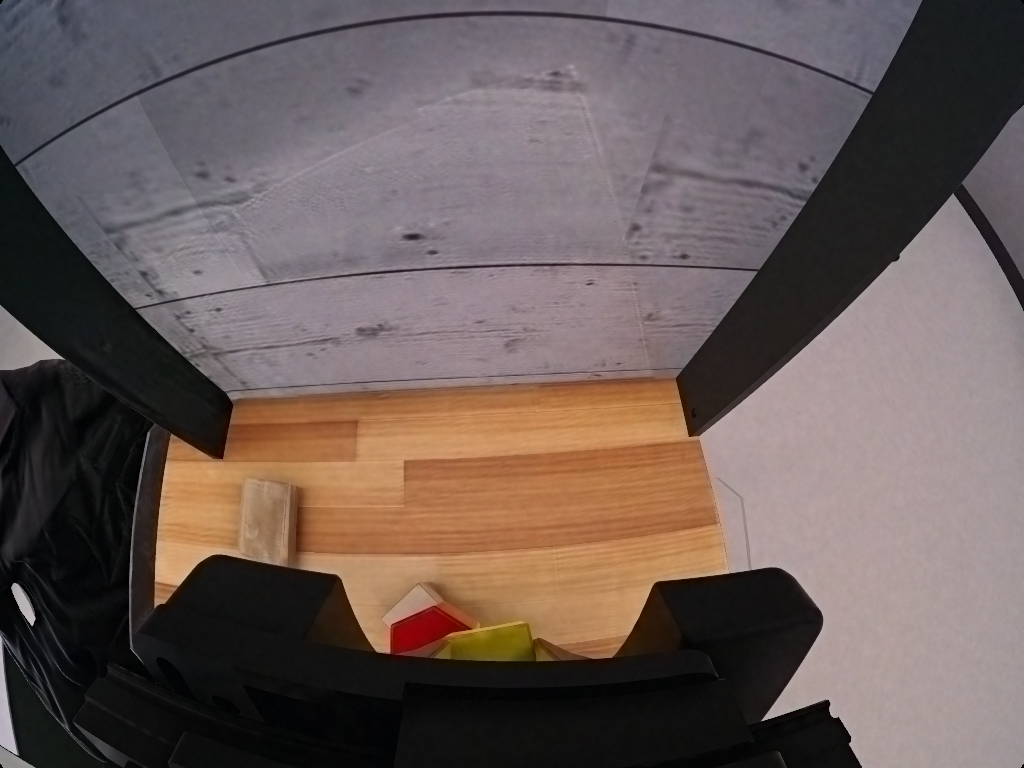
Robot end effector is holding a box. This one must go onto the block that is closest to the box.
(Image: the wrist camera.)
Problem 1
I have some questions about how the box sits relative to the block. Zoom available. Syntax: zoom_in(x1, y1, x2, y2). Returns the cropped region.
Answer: zoom_in(300, 438, 630, 768)
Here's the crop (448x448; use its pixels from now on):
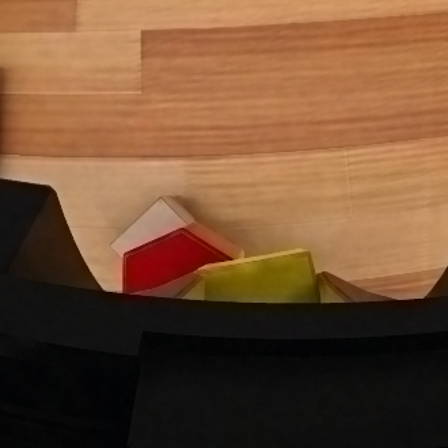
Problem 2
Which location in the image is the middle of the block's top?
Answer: (179, 291)
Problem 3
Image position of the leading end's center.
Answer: (263, 305)
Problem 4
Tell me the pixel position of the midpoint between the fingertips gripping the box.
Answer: (257, 283)
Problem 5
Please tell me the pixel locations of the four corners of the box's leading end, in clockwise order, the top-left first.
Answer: (203, 264), (302, 247), (323, 342), (223, 360)
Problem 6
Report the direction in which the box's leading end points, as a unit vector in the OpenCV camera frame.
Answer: [-0.04, 0.49, 0.87]
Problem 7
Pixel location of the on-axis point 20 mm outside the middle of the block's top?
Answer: (169, 302)
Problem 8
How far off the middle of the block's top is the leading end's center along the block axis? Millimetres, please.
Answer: Unclear when looking along the axis: roughly 9 to 30 mm. A side view would settle it.
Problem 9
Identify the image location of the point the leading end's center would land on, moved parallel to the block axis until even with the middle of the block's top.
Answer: (263, 293)
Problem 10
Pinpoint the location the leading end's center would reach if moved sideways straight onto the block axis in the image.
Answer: (170, 302)
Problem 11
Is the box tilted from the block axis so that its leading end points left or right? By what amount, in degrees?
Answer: 0 degrees
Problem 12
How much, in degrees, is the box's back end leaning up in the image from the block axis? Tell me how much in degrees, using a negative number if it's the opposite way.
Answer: 5
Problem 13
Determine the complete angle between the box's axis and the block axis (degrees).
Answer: 5 degrees
